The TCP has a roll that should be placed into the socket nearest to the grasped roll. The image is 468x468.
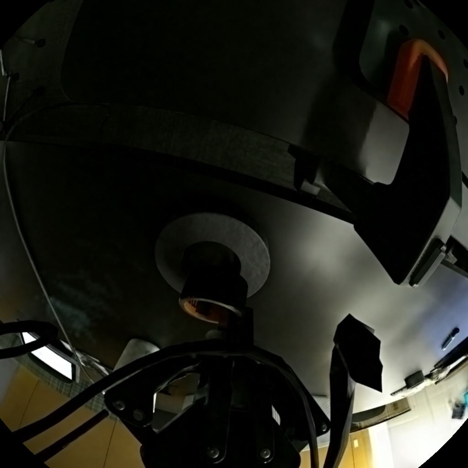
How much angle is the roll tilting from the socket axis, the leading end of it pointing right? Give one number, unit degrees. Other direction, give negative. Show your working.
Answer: Leading end at (217, 282)
20 mm back along its center line: (211, 305)
If it were straight, that would be at (214, 302)
The difference has a component of 1.8 px left
At about 1.42 px/mm, that's 1.8 / 1.42 = 1.3 mm
Its tail end leans asin(1.3 / 20) = 4° that way, so its leading end points right
So: 4
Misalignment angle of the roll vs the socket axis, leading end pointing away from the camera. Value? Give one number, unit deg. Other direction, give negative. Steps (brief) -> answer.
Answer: Leading end at (217, 282)
20 mm back along its center line: (211, 305)
If it were straight, that would be at (214, 302)
The difference has a component of 4.7 px away from the camera
At about 0.86 px/mm, that's 4.7 / 0.86 = 5.5 mm
Its tail end leans asin(5.5 / 20) = 16° that way, so its leading end points toward the camera
So: -16
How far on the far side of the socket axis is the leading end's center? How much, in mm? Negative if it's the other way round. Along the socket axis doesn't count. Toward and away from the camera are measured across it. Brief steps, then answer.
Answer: Leading end at (217, 282), socket at (210, 266)
Gap along the axis ≈ 9.3 mm
Pushed straight in, it lands at (219, 274)
Its miss has a component of 5.5 px away from the camera
Scale that way ≈ 0.93 px/mm
Offset = 5.5 / 0.93 = 5.9 mm
So: 5.9
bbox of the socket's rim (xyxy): [180, 241, 241, 287]
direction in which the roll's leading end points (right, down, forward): [0.18, -0.71, 0.68]
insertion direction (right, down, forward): [0.06, -0.52, 0.85]
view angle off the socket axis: 42°
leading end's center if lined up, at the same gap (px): (208, 274)
